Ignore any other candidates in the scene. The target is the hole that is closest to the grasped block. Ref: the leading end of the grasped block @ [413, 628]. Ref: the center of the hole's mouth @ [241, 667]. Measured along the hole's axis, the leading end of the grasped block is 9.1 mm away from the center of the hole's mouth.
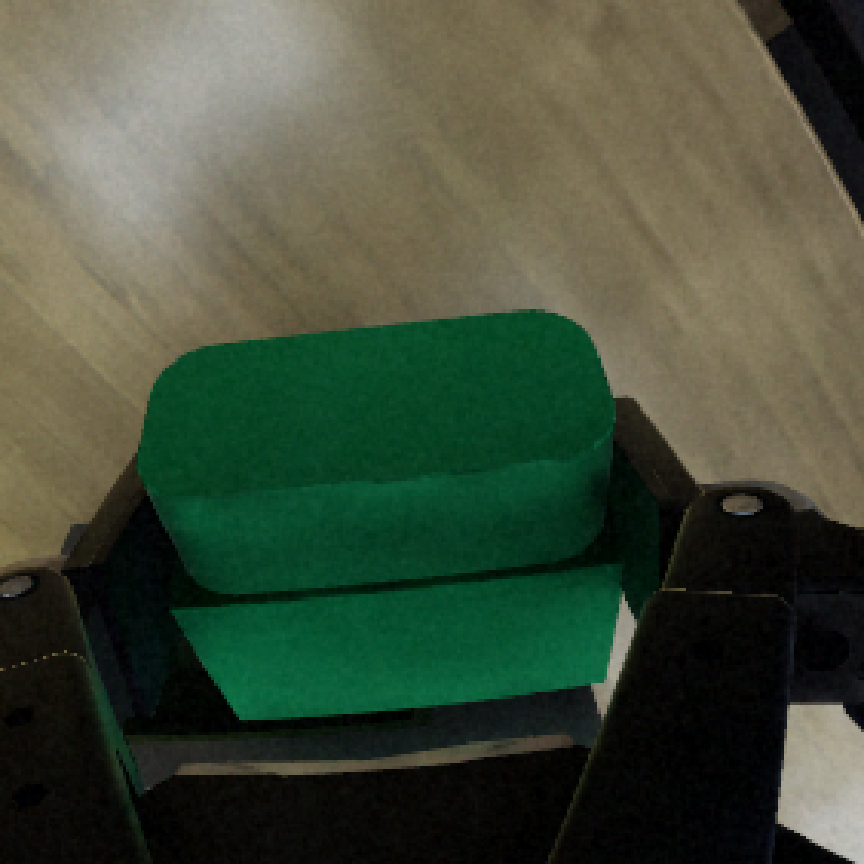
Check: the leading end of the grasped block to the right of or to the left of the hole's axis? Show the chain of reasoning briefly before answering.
Leading end at [413, 628], hole at [241, 667]
Gap along the axis ≈ 9.1 mm
Pushed straight in, it lands at [418, 662]
Its miss has a component of 174.1 px to the right
Scale that way ≈ 5.33 px/mm
Offset = 174.1 / 5.33 = 32.7 mm
So: right
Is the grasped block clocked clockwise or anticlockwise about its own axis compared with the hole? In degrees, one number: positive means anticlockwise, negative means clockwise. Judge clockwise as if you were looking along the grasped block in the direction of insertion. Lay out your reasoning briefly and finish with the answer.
Across its leading end, its midline runs from [240, 643] to [589, 606]
Matched to the hole, that would run from [240, 645] to [588, 604]
So it's rolled about 1° clockwise
So: -1
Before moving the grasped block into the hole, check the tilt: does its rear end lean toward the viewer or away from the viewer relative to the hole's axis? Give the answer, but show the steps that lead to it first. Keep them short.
If it were straight, the grasped block would be seen about 45° from end-on
It's seen about 30° from end-on
Its rear end leans 45 - 30 = 15° toward the viewer, so its leading end points away from the viewer
So: toward
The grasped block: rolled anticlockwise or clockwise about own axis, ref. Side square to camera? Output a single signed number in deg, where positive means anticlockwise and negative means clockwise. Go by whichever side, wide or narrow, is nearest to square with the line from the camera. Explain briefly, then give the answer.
Across its leading end, its midline runs from [240, 643] to [589, 606]
Square to the camera, that would run from [241, 657] to [585, 592]
So it's rolled about 6° clockwise
So: -6
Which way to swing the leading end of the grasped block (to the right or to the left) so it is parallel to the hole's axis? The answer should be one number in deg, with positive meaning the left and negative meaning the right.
+4
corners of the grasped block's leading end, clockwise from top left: [244, 572], [573, 537], [606, 682], [237, 721]
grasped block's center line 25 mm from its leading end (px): [398, 549]
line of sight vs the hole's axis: 45°
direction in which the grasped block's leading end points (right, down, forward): [0.05, 0.74, 0.67]
